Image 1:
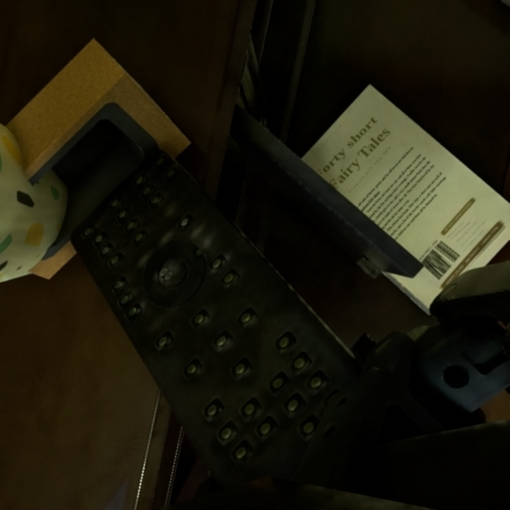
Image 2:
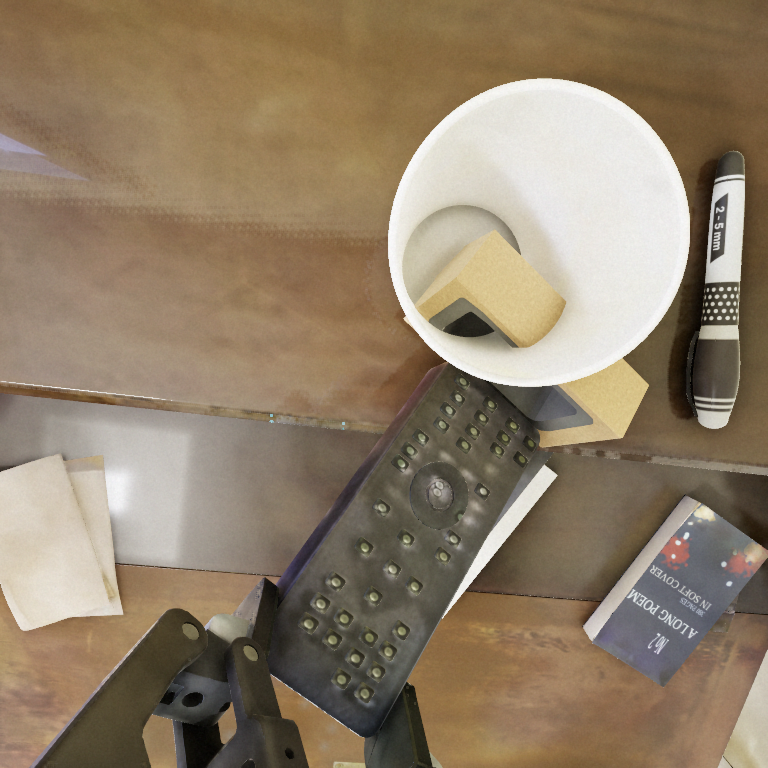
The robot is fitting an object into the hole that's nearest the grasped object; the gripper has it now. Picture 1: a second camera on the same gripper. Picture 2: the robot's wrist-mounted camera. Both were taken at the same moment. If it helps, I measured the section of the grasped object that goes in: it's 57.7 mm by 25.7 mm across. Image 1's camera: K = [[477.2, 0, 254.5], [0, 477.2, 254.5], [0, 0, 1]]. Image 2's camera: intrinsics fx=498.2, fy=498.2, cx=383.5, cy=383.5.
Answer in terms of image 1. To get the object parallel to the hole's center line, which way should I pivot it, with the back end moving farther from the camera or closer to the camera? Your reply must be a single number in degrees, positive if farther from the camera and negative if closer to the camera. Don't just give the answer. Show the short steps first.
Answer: If it were straight, the object would be seen about 46° from end-on
It's seen about 46° from end-on
Its back end leans 46 - 46 = 0°
Final answer: 0
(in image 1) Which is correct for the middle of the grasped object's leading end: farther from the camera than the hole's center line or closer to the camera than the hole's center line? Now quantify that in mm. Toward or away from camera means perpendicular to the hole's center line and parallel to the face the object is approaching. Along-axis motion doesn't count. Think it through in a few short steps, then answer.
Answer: Image 1: leading end at [128, 201], hole at [75, 188]
Image 2: leading end at [487, 398], hole at [505, 371]
Let g be the gap along the axis, d the offset away from image 1's camera, and s the offset to the right in image 1
s ≈ 15.8 mm
In image 1 it looks 15.8 mm out along the axis: 0.66 g + 0.75 d - 0.04 s = 15.8
In image 2 it looks -0.1 mm across the axis (right is positive): -0.63 d + 0.78 s = -0.1
Solving: g = 2.5 mm, d = 19.7 mm
Final answer: 19.7 mm farther
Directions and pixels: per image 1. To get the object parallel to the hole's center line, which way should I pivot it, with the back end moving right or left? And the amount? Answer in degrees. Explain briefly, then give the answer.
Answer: Leading end at [128, 201]
50 mm back along its center line: [183, 274]
If it were straight, that would be at [181, 276]
The difference has a component of 2.6 px right
At about 2.51 px/mm, that's 2.6 / 2.51 = 1.0 mm
Its back end leans asin(1.0 / 50) = 1° that way, so its leading end points left
Final answer: 1° left
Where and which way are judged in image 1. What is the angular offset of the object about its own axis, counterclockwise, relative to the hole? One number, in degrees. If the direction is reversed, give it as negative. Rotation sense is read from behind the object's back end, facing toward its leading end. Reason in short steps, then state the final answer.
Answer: Across its leading end, its midline runs from [86, 241] to [170, 160]
Matched to the hole, that would run from [87, 242] to [169, 160]
So it's rolled about 1° clockwise
Final answer: -1
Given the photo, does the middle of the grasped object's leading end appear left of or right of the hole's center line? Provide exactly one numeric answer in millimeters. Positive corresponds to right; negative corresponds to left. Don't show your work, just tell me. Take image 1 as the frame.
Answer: 15.8
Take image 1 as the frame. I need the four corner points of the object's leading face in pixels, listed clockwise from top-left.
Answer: [68, 231], [156, 147], [183, 173], [102, 250]
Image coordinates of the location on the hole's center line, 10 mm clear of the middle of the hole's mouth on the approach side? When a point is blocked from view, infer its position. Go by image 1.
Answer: [84, 203]
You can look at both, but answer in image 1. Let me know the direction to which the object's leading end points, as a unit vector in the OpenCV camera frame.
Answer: [-0.58, -0.65, 0.50]
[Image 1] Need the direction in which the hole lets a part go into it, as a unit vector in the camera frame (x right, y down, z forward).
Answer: [-0.56, -0.66, 0.50]
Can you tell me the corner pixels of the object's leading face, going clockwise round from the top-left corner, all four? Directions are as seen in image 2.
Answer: [434, 366], [459, 355], [542, 432], [511, 436]
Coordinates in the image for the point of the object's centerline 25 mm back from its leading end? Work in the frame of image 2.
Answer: [460, 440]
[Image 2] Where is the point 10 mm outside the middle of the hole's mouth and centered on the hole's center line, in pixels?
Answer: [494, 388]
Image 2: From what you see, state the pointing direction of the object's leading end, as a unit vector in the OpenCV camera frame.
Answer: [0.56, -0.74, 0.38]
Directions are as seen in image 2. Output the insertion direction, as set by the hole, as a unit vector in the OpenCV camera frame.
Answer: [0.57, -0.73, 0.38]
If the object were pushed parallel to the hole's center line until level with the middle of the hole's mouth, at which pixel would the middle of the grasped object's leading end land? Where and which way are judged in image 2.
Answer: [489, 394]
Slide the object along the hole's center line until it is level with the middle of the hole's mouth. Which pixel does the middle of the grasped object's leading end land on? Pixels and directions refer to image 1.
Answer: [125, 198]
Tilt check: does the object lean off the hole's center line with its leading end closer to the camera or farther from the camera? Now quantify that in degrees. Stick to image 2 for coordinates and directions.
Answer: 1° closer
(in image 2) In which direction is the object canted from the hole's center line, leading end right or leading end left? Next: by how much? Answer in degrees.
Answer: 1° left
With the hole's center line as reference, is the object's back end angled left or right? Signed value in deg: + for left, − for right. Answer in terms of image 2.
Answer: -1
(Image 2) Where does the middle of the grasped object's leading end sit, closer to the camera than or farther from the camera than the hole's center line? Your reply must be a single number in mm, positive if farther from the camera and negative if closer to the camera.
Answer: 25.3
